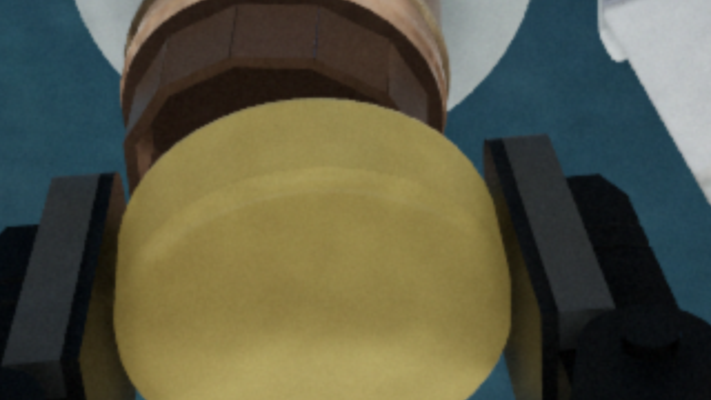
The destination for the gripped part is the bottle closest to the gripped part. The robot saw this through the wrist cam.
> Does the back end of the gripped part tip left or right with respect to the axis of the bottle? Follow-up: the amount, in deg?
right, 6°
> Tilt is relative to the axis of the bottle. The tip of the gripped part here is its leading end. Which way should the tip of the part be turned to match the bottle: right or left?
Right
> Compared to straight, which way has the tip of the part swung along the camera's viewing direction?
Away from the camera
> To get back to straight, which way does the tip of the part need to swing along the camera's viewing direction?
Toward the camera
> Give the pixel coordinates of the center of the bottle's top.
[276, 177]
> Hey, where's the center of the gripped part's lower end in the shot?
[309, 242]
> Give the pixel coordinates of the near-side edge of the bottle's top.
[286, 55]
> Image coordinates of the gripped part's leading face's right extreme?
[493, 245]
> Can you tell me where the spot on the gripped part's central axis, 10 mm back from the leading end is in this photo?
[315, 308]
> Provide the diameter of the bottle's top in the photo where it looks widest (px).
307 px
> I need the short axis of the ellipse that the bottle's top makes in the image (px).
227 px
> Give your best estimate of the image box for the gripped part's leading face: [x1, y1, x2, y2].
[118, 91, 494, 372]
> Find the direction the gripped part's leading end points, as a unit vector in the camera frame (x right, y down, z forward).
[-0.11, -0.61, 0.78]
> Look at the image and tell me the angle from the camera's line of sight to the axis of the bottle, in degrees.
42°
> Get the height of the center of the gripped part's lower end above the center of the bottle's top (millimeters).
10.5 mm
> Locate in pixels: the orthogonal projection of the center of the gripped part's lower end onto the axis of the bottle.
[269, 242]
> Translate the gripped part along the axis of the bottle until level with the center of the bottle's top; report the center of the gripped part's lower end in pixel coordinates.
[314, 177]
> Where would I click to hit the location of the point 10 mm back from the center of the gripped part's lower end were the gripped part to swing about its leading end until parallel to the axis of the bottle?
[304, 310]
